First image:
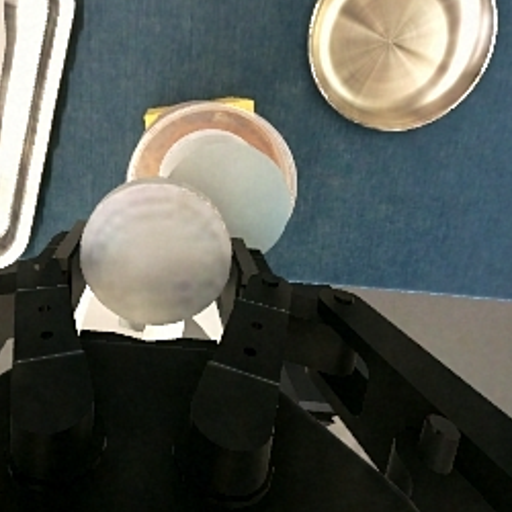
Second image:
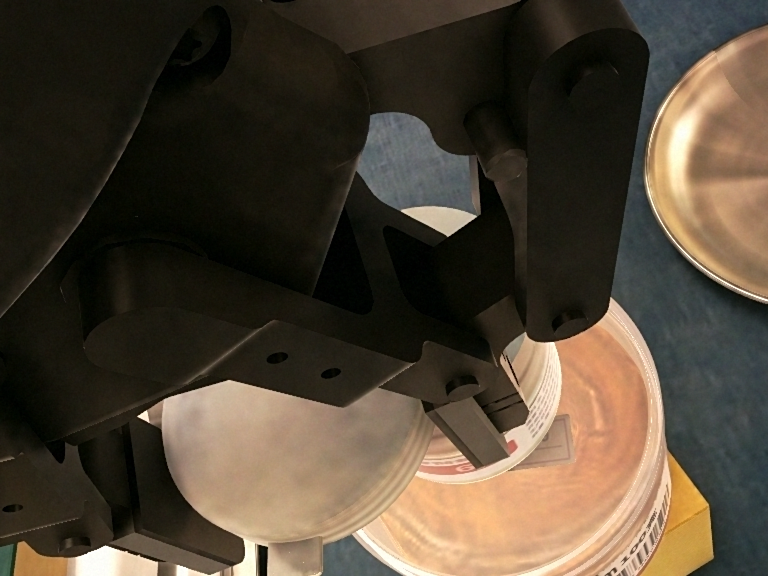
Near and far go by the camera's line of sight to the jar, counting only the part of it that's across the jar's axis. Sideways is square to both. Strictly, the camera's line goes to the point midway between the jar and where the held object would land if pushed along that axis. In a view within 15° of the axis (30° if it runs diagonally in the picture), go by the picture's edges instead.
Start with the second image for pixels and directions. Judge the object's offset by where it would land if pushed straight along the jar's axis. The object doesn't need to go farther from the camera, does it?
Yes, it does.
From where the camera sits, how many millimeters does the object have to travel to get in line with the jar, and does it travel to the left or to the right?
28.1 mm, to the right
